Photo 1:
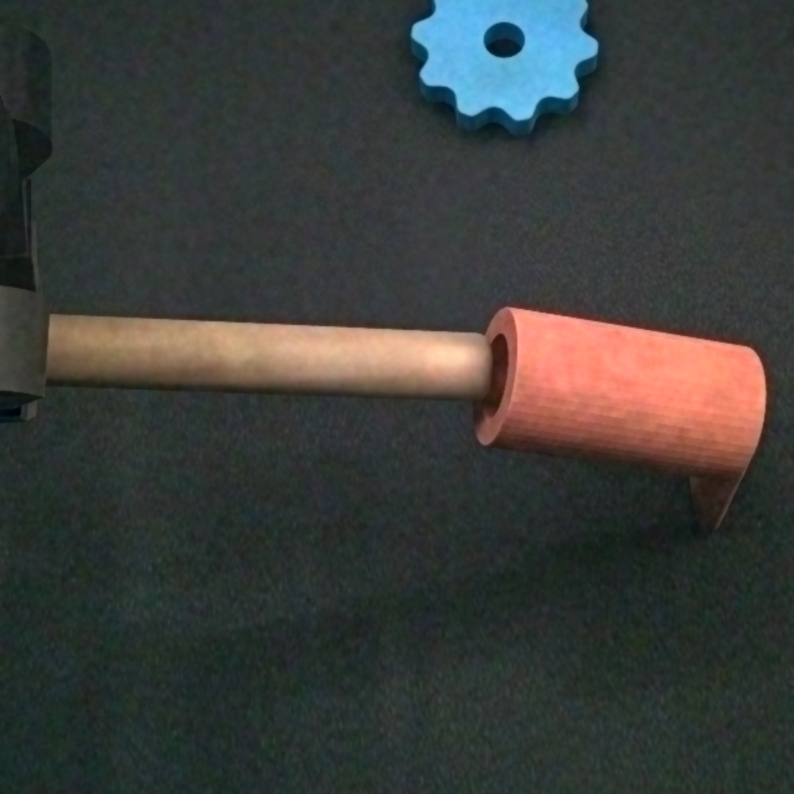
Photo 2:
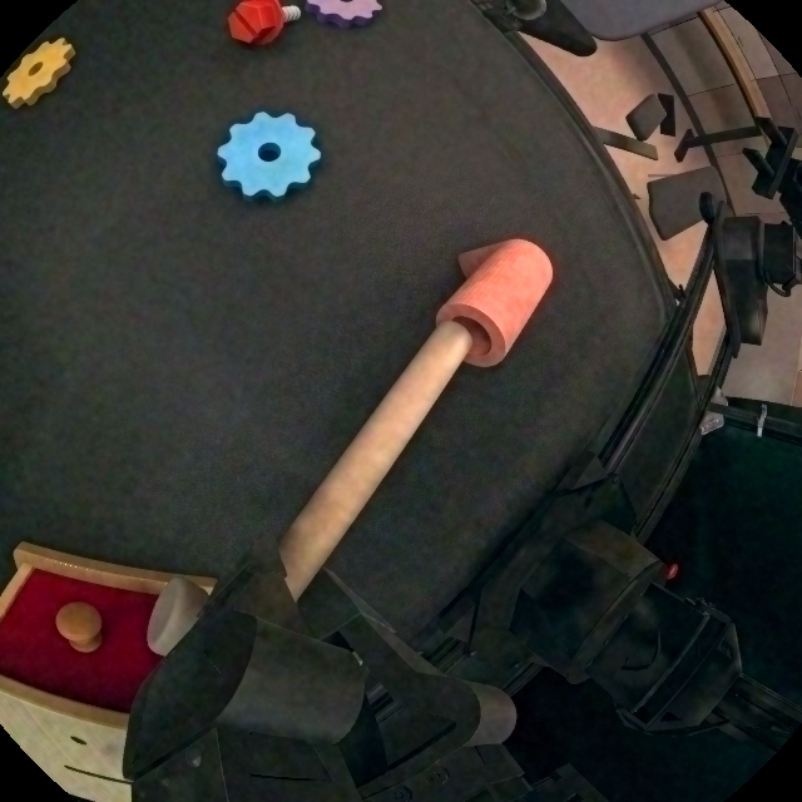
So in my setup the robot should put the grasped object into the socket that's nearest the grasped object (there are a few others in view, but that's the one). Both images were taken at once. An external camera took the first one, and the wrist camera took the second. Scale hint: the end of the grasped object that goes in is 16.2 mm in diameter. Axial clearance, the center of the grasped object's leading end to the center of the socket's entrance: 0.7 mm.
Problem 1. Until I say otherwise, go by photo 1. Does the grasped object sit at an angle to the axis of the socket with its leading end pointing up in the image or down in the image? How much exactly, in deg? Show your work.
Leading end at (486, 367)
50 mm back along its center line: (270, 361)
If it were straight, that would be at (273, 334)
The difference has a component of 27.6 px down in the image
At about 4.48 px/mm, that's 27.6 / 4.48 = 6.2 mm
Its tail end leans asin(6.2 / 50) = 7° that way, so its leading end points up in the image
So: Up, 7°
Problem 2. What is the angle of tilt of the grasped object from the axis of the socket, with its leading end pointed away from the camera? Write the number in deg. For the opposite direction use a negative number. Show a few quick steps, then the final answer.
If it were straight, the grasped object would be seen about 74° from end-on
It's seen about 75° from end-on
Its tail end leans 75 - 74 = 1° away from the camera, so its leading end points towards the camera
So: -1
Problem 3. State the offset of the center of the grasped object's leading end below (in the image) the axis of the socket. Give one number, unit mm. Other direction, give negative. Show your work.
Leading end at (486, 367), socket at (494, 376)
Gap along the axis ≈ 0.7 mm
Pushed straight in, it lands at (489, 367)
Its miss has a component of 7.7 px up in the image
Scale that way ≈ 4.38 px/mm
Offset = 7.7 / 4.38 = 1.8 mm
So: -1.8
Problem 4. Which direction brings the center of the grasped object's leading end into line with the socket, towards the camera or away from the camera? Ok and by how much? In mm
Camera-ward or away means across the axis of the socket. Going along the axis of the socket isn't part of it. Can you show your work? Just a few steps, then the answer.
Photo 1: leading end at (486, 367), socket at (494, 376)
Photo 2: leading end at (457, 332), socket at (469, 336)
Let g be the gap along the axis, d the offset away from photo 1's camera, and s the offset downward in photo 1
s ≈ -1.8 mm
In photo 1 it looks 2.1 mm out along the axis: 0.96 g + 0.28 d = 2.1
In photo 2 it looks -5.0 mm across the axis (right is positive): -0.78 d + 0.63 s = -5.0
Solving: g = 0.7 mm, d = 5.0 mm
So: Towards, 5.0 mm
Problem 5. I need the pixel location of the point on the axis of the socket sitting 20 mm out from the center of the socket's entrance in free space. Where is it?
(409, 363)
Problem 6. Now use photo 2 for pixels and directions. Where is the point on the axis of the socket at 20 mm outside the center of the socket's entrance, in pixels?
(444, 369)
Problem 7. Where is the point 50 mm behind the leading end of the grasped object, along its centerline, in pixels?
(388, 433)
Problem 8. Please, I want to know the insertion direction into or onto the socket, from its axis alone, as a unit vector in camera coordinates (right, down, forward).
[0.57, -0.70, 0.43]
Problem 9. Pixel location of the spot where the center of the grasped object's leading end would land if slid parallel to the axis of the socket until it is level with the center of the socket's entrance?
(457, 331)
